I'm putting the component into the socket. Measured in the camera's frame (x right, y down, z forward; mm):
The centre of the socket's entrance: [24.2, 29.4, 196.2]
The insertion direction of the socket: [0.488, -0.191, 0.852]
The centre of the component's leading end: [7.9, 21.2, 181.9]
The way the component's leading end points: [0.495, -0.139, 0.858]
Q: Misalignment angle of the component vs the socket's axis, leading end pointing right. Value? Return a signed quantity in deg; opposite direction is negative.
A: 1

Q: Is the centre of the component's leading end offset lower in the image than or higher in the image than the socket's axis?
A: higher

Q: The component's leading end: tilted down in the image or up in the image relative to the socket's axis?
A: down

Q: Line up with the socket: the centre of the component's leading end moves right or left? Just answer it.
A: right
